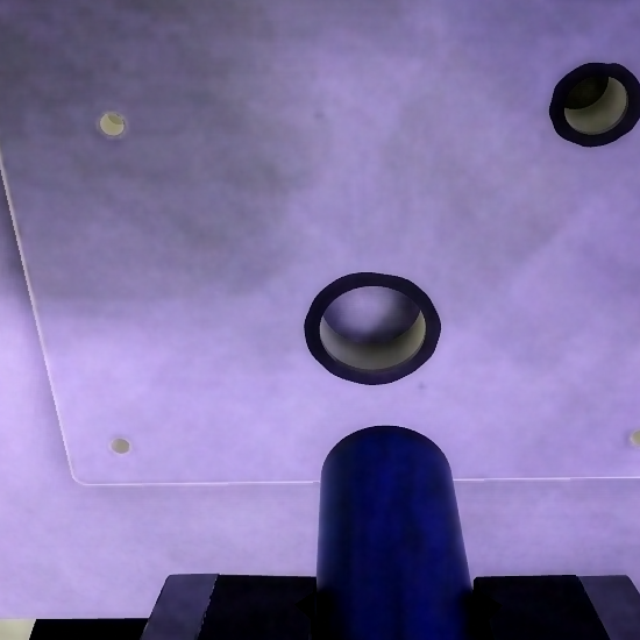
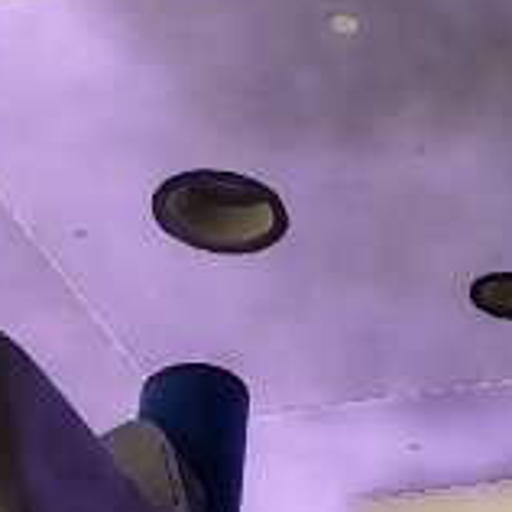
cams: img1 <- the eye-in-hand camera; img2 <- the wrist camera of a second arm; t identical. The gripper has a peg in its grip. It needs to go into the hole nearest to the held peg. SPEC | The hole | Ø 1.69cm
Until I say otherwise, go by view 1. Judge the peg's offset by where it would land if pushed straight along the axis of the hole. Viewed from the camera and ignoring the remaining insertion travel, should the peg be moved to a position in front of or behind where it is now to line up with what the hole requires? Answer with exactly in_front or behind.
behind
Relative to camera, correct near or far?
Far
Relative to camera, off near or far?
Near
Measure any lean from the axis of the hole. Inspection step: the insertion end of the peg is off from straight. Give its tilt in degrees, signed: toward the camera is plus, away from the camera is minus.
-7°
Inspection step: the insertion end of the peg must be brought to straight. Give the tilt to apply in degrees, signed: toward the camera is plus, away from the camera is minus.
7°
